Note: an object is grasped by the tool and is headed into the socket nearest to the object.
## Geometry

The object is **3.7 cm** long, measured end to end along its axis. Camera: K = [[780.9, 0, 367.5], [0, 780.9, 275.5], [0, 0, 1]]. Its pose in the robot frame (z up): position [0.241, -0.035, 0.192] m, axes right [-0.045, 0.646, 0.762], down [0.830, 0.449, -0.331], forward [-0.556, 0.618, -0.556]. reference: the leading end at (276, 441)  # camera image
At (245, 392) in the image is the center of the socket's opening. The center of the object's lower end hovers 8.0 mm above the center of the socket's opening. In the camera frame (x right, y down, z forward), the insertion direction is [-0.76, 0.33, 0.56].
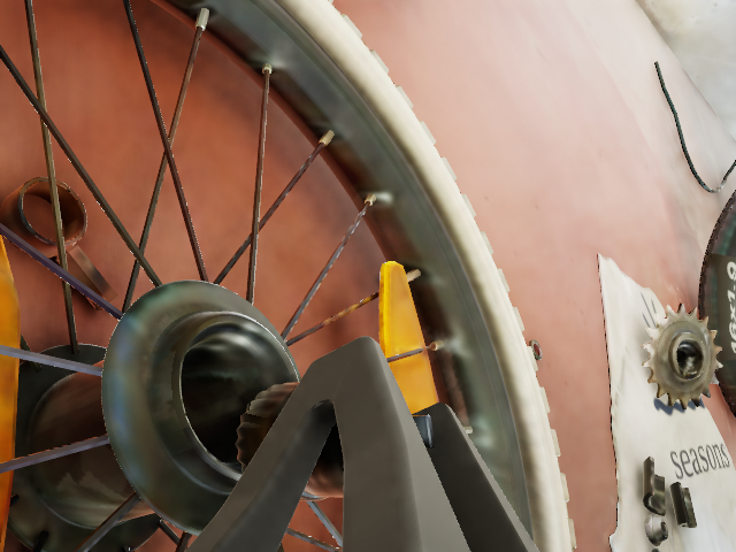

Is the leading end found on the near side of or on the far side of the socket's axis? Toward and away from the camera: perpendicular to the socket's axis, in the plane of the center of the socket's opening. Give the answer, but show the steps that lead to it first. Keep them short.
Leading end at (276, 441), socket at (245, 392)
Gap along the axis ≈ 8.0 mm
Pushed straight in, it lands at (251, 449)
Its miss has a component of 10.9 px to the near side
Scale that way ≈ 3.34 px/mm
Offset = 10.9 / 3.34 = 3.3 mm
So: Near side
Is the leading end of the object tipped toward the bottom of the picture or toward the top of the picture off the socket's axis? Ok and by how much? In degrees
Up, 9°
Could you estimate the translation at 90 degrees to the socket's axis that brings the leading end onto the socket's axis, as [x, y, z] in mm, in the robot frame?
[-11.8, -3.9, 0.0]
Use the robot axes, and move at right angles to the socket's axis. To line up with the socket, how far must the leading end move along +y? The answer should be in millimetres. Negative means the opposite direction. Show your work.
Move toward the bottom of the picture ≈ -12.0 mm, along [0.84, 0.55, 0.00]
Move to the far side ≈ 3.3 mm, along [-0.55, 0.84, 0.00]
y: -12.0 × 0.55 + 3.3 × 0.84 = -3.8 mm
So: -3.8
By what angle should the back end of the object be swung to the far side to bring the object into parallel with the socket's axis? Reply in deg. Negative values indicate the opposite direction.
9
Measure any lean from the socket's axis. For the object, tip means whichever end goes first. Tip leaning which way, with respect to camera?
Away from the camera.
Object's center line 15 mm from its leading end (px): (324, 440)
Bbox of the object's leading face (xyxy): [231, 386, 317, 497]
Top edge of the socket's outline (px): (222, 319)
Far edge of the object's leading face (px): (316, 427)
